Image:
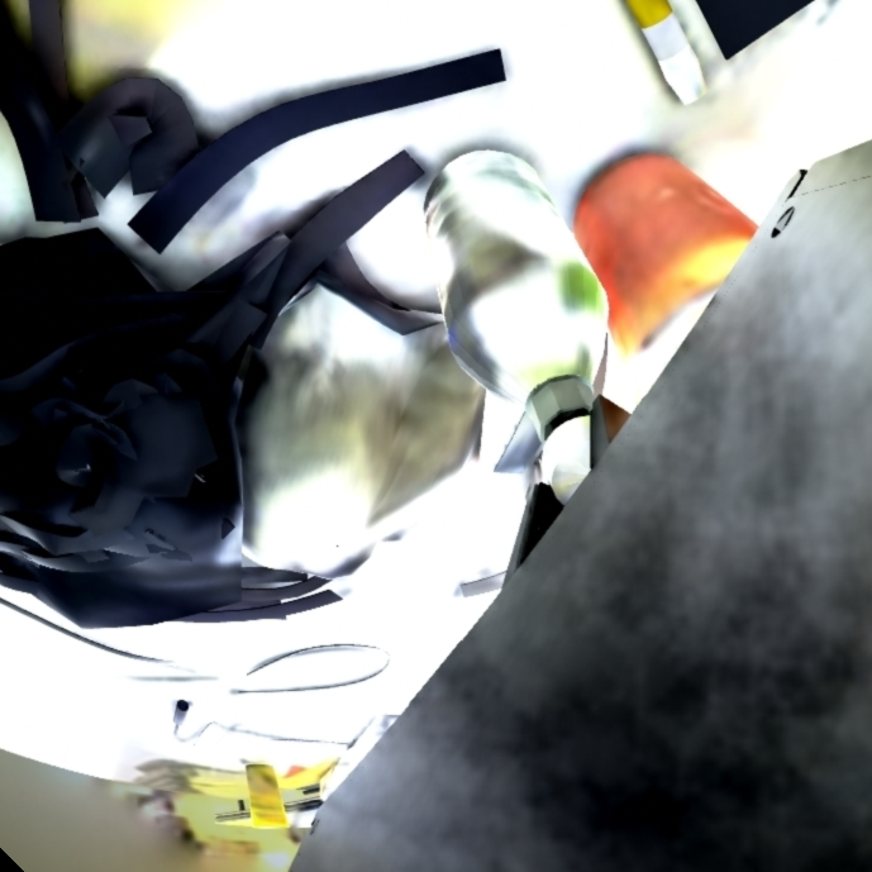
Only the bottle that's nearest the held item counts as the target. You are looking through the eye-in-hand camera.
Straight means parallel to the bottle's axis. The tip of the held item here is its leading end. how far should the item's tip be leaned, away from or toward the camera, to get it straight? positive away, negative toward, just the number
-22°
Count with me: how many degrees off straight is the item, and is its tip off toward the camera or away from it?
22 degrees, away from the camera.
